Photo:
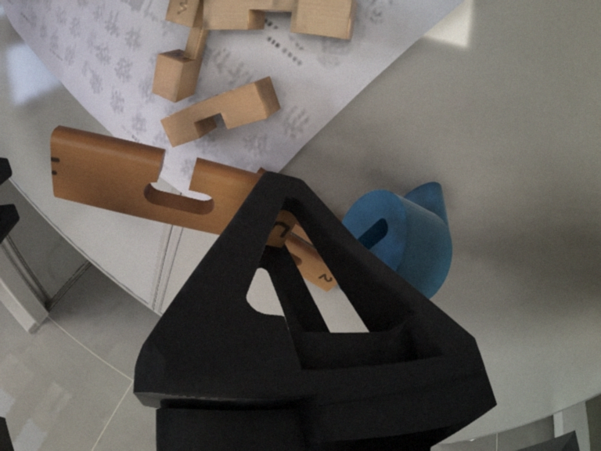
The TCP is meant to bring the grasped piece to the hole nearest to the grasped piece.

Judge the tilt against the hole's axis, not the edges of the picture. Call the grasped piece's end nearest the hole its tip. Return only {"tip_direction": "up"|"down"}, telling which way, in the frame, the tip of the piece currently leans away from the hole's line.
{"tip_direction": "up"}
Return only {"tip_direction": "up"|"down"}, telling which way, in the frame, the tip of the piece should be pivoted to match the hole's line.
{"tip_direction": "down"}
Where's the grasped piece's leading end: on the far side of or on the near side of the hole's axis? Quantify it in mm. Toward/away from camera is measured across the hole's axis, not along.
4.8 mm to the far side
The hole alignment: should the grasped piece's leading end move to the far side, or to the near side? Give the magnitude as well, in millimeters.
4.8 mm to the near side
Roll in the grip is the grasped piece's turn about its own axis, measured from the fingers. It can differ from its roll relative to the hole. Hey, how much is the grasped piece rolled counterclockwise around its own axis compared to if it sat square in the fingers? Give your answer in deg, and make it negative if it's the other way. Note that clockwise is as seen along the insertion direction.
7.2
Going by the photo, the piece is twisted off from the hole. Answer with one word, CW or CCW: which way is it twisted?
CCW
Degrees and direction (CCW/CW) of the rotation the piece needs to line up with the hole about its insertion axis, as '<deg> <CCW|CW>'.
10.9 CW
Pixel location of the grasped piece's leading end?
[292, 218]
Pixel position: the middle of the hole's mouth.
[364, 242]
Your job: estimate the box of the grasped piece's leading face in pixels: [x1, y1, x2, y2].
[278, 188, 308, 247]
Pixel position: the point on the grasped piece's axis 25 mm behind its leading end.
[229, 203]
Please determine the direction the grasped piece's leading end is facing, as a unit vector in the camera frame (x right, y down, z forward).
[0.89, 0.21, 0.40]
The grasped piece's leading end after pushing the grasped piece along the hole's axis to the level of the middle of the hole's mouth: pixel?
[358, 240]
